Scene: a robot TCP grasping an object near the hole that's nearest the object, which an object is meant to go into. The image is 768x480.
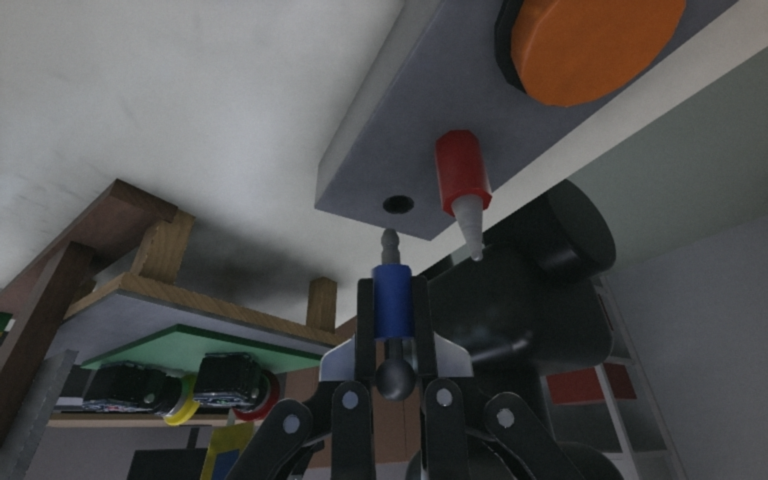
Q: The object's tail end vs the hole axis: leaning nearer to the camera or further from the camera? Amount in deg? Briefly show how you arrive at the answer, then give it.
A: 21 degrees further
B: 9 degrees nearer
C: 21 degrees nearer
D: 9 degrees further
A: If it were straight, the object would be seen about 57° from end-on
It's seen about 66° from end-on
Its tail end leans 66 - 57 = 9° further from the camera, so its leading end points nearer to the camera
Final answer: D
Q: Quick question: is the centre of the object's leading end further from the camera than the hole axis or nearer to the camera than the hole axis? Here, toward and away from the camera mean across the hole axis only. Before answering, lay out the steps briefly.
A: Leading end at (389, 230), hole at (398, 205)
Gap along the axis ≈ 18.0 mm
Pushed straight in, it lands at (388, 197)
Its miss has a component of 8.1 px nearer to the camera
Scale that way ≈ 1.3 px/mm
Offset = 8.1 / 1.3 = 6.2 mm
Final answer: nearer
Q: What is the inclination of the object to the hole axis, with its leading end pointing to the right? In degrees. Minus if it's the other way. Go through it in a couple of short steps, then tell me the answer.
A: Leading end at (389, 230)
50 mm back along its center line: (394, 350)
If it were straight, that would be at (394, 347)
The difference has a component of 0.8 px to the left
At about 2.71 px/mm, that's 0.8 / 2.71 = 0.3 mm
Its tail end leans asin(0.3 / 50) = 0° that way
Final answer: 0
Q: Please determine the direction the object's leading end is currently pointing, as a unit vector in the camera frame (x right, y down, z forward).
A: [-0.03, -0.92, 0.39]
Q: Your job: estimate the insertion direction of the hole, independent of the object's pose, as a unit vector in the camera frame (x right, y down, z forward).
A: [-0.03, -0.86, 0.52]
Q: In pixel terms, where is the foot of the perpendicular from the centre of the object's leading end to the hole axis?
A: (400, 237)
